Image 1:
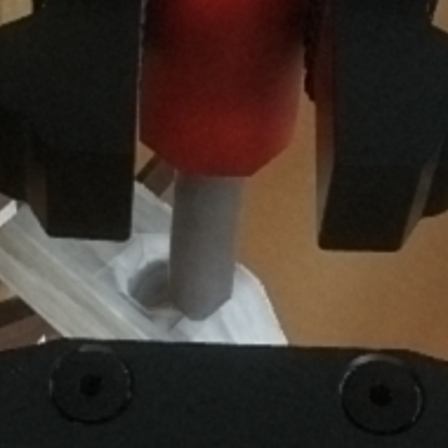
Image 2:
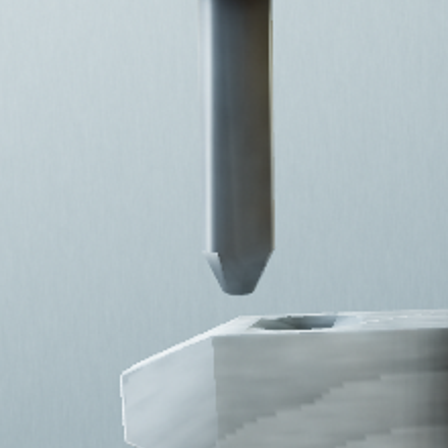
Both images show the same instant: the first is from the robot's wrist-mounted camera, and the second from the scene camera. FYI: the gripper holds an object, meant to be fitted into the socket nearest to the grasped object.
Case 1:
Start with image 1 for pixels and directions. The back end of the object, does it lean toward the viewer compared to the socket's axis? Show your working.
Leading end at (197, 312)
30 mm back along its center line: (216, 98)
If it were straight, that would be at (218, 119)
The difference has a component of 21.4 px away from the viewer
At about 9.41 px/mm, that's 21.4 / 9.41 = 2.3 mm
Its back end leans asin(2.3 / 30) = 4° that way, so its leading end points toward the viewer
Answer: no
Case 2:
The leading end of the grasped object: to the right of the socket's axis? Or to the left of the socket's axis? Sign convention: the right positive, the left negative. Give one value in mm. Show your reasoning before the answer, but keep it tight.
Leading end at (197, 312), socket at (163, 274)
Gap along the axis ≈ 2.5 mm
Pushed straight in, it lands at (195, 325)
Its miss has a component of 36.8 px to the right
Scale that way ≈ 10.22 px/mm
Offset = 36.8 / 10.22 = 3.6 mm
Answer: +3.6
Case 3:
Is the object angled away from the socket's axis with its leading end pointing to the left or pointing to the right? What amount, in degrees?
1° right
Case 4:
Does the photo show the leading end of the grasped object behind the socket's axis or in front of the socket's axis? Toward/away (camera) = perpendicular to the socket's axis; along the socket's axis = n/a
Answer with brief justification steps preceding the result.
Image 1: leading end at (197, 312), socket at (163, 274)
Image 2: leading end at (239, 294), socket at (307, 322)
Let g be the gap along the axis, d the offset away from image 1's camera, and s the offset to the right in image 1
s ≈ 3.6 mm
In image 1 it looks -3.3 mm out along the axis: 0.54 g + 0.84 d - 0.02 s = -3.3
In image 2 it looks 2.8 mm out along the axis: 0.99 g - 0.11 d - 0.06 s = 2.8
Solving: g = 2.4 mm, d = -5.4 mm
Answer: in front
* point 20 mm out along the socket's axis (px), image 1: (173, 153)
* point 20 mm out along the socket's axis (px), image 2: (294, 89)
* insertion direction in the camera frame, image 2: [0.05, 0.99, 0.13]
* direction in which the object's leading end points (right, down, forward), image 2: [-0.01, 0.98, 0.19]
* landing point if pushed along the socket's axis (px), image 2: (240, 322)
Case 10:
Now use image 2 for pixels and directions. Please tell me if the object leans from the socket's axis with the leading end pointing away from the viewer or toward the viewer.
away
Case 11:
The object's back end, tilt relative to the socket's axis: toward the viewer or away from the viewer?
toward
